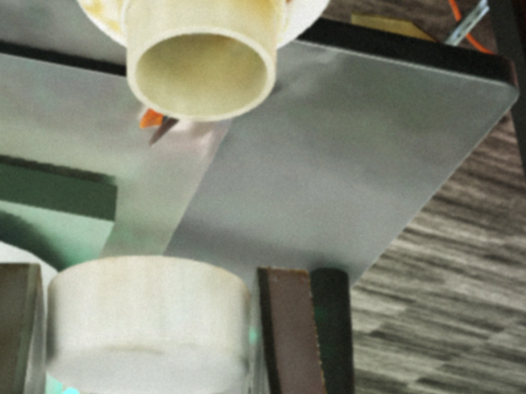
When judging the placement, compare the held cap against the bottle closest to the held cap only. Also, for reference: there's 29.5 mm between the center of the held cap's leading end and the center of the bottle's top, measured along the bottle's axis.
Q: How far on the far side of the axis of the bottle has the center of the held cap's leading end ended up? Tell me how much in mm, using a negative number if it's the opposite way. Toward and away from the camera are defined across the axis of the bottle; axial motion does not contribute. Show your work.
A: Leading end at (148, 291), bottle at (201, 78)
Gap along the axis ≈ 29.5 mm
Pushed straight on, it lands at (155, 116)
Its miss has a component of 39.5 px away from the camera
Scale that way ≈ 4.23 px/mm
Offset = 39.5 / 4.23 = 9.3 mm
Answer: 9.3
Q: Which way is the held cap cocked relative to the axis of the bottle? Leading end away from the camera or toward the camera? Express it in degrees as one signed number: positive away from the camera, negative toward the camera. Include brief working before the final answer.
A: If it were straight, the held cap would be seen about 62° from end-on
It's seen about 70° from end-on
Its tail end leans 70 - 62 = 8° away from the camera, so its leading end points toward the camera
Answer: -8
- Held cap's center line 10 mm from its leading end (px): (147, 364)
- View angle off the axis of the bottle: 51 deg
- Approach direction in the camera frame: [0.03, -0.81, 0.58]
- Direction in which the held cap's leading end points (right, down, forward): [0.02, -0.88, 0.47]
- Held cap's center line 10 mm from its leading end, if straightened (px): (146, 361)
